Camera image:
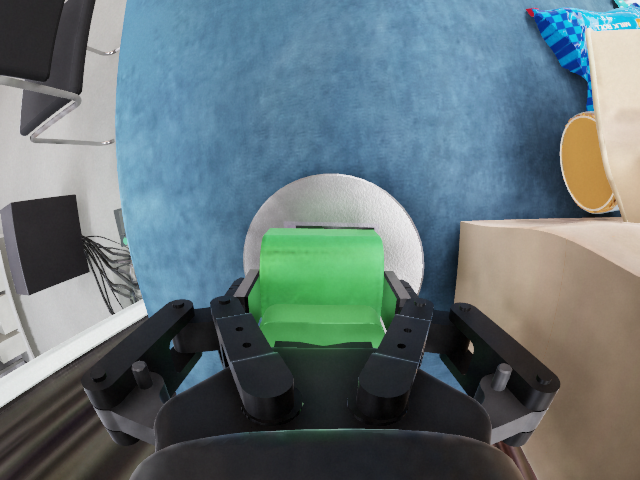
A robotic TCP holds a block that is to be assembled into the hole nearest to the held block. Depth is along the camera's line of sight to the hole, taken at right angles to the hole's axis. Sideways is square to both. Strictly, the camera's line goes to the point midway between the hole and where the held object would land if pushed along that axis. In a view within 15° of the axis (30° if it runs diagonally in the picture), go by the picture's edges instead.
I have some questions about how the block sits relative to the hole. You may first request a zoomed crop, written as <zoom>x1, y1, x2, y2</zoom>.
<zoom>220, 150, 410, 340</zoom>
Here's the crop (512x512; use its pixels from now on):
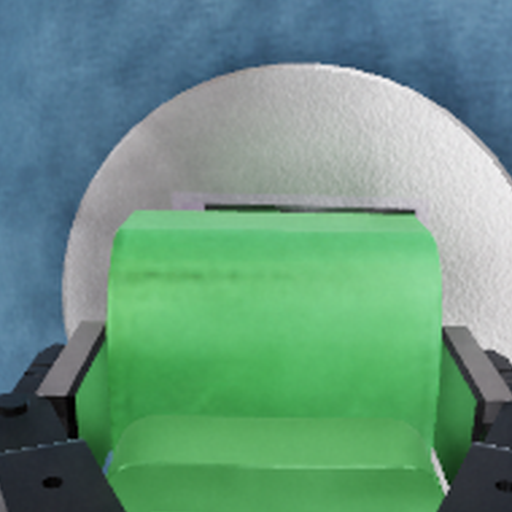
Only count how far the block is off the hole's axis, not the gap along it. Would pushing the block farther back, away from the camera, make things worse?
No
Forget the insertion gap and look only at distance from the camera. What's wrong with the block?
Too close to the camera.
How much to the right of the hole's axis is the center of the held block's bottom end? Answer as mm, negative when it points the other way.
-3
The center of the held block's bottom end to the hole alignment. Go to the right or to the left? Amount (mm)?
3 mm right
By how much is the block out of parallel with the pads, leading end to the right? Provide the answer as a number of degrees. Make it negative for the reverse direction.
0.1
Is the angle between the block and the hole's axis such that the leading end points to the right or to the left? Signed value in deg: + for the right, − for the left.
-9.3
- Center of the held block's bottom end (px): (272, 345)
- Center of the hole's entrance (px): (296, 321)
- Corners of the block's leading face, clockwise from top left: (134, 209), (414, 214), (396, 464), (142, 461)
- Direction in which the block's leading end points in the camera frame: [0.00, -0.22, 0.98]
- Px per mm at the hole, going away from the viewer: 3.5
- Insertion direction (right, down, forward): [0.16, -0.19, 0.97]
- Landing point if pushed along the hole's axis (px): (292, 306)
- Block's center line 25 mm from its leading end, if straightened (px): (252, 384)
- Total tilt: 9.7°
